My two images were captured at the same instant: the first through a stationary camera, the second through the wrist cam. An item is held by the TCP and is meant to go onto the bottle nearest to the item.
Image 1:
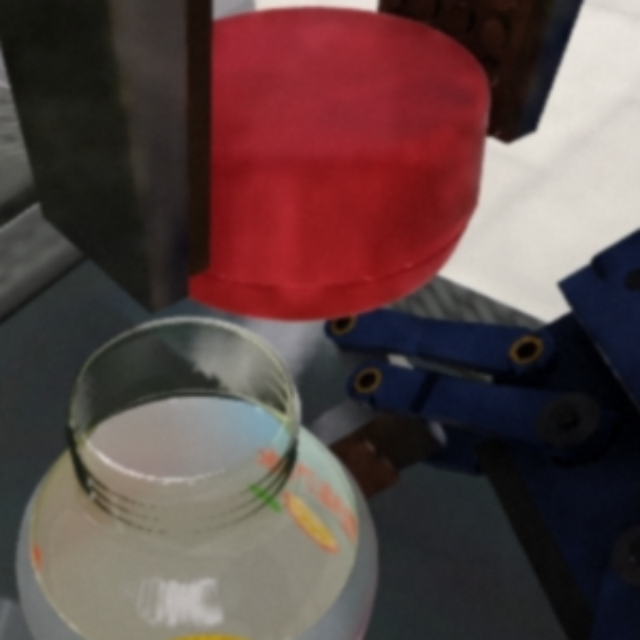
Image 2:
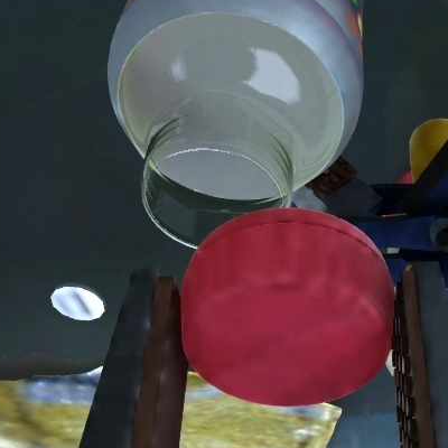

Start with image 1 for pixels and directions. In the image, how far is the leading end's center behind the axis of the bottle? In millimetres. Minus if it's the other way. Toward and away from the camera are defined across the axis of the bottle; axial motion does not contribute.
9
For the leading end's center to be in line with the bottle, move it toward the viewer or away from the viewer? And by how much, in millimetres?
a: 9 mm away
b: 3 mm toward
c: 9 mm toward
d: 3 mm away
c
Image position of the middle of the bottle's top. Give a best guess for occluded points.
x=179, y=394
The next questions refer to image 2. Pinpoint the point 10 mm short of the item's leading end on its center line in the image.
x=287, y=317
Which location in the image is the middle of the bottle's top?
x=213, y=203
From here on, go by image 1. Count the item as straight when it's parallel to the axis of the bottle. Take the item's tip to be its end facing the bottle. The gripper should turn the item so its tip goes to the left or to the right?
So the tip goes to the right.
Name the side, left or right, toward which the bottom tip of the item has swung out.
left
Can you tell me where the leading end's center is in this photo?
x=290, y=227
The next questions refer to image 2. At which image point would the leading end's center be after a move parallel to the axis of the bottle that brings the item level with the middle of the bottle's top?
x=295, y=209
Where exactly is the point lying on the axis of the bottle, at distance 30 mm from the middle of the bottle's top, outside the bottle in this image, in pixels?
x=191, y=318
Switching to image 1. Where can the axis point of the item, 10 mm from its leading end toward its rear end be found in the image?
x=297, y=147
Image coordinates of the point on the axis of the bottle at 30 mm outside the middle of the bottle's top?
x=162, y=197
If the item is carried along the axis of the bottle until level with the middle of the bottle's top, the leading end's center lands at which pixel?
x=284, y=341
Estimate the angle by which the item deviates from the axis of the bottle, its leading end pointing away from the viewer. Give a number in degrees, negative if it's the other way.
-4.0
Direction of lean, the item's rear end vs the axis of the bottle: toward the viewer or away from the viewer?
away
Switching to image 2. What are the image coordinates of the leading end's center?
x=288, y=277
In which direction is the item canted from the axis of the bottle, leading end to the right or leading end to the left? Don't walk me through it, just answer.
left
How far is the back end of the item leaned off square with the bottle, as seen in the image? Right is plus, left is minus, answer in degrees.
3.3°
